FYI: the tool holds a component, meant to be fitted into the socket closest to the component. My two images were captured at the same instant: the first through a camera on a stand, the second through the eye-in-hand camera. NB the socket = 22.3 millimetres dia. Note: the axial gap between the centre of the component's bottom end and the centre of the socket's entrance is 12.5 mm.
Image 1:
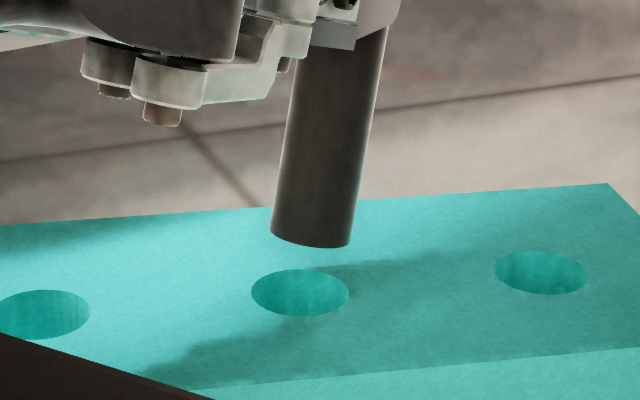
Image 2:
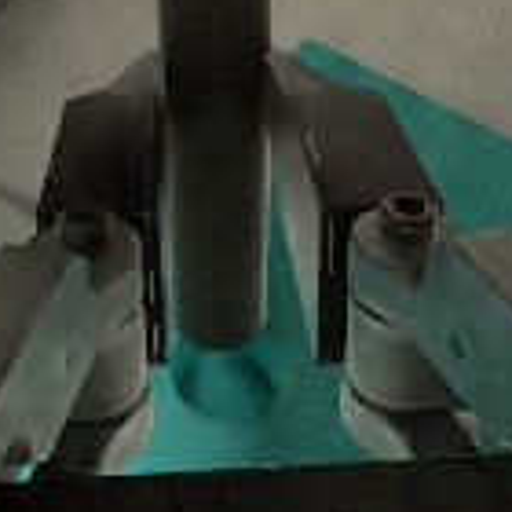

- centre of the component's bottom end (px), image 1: (309, 235)
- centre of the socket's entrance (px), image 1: (300, 292)
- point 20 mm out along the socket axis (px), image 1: (301, 213)
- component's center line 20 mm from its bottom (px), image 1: (324, 150)
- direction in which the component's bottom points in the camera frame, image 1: [-0.16, 0.95, 0.25]
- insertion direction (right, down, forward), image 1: [-0.03, 0.91, 0.42]
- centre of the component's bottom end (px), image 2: (218, 314)
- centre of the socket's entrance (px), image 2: (224, 365)
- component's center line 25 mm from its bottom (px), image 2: (217, 216)
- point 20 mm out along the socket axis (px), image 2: (223, 313)
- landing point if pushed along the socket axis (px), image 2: (219, 345)
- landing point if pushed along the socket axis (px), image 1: (308, 283)
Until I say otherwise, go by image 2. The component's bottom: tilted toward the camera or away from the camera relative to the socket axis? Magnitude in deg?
13 deg toward
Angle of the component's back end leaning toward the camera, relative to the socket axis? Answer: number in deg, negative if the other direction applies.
-13
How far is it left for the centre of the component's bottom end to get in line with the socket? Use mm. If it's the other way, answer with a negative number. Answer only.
-0.9
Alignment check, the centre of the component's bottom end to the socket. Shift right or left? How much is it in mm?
0.9 mm right
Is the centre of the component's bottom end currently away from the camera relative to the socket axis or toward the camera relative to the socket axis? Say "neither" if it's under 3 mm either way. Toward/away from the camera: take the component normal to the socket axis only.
away
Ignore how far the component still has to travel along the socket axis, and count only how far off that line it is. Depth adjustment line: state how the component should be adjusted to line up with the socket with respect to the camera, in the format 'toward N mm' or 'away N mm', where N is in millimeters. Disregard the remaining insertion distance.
toward 4.4 mm
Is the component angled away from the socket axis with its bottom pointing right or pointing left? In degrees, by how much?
0 deg
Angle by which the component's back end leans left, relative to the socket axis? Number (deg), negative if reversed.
0
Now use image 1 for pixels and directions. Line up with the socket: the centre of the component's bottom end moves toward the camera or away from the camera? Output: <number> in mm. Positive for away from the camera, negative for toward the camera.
-4.1
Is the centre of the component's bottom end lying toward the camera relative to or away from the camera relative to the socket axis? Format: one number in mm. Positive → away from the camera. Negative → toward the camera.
4.1
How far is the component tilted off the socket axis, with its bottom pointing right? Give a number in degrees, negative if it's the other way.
-8
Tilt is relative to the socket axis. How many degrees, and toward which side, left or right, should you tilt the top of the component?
8 degrees, left
